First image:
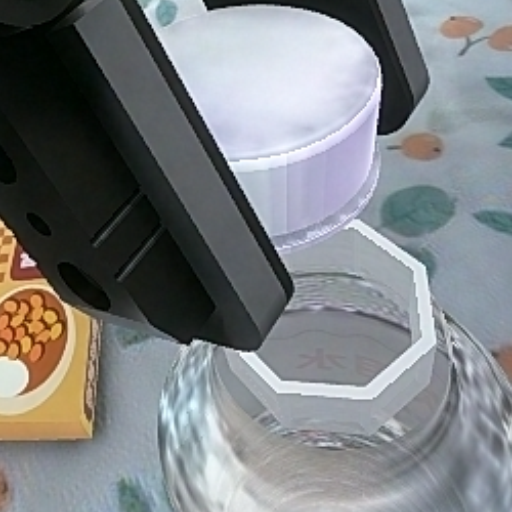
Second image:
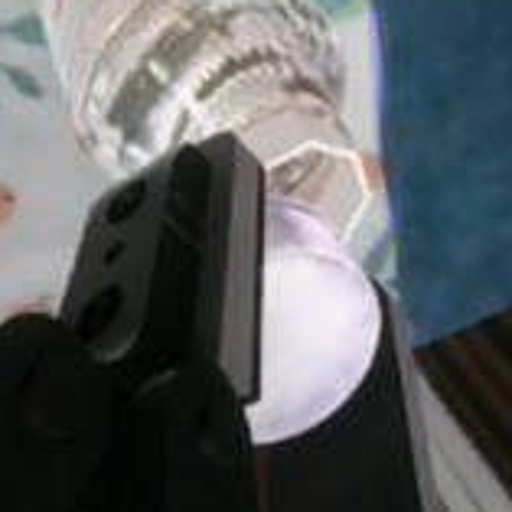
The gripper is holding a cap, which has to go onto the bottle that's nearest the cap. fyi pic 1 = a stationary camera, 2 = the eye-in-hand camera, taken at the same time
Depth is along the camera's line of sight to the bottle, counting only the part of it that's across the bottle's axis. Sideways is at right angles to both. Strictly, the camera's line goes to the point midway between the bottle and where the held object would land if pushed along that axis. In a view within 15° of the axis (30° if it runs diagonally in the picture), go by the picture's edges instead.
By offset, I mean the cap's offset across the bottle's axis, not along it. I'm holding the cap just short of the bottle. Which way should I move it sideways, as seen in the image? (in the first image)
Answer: Right.

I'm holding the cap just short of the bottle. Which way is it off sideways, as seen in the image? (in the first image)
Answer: Left.

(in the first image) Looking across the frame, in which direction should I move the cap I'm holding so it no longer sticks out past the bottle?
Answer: To the right.

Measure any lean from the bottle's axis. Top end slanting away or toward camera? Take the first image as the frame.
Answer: away

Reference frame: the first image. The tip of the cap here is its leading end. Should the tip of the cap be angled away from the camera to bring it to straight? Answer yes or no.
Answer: yes

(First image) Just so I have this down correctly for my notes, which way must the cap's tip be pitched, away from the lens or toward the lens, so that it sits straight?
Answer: Away

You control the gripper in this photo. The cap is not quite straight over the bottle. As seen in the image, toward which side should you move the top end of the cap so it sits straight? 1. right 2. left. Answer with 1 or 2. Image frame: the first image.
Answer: 2

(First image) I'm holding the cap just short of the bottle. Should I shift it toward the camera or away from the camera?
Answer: I should shift it toward the camera.

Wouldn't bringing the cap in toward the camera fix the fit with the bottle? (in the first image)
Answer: Yes
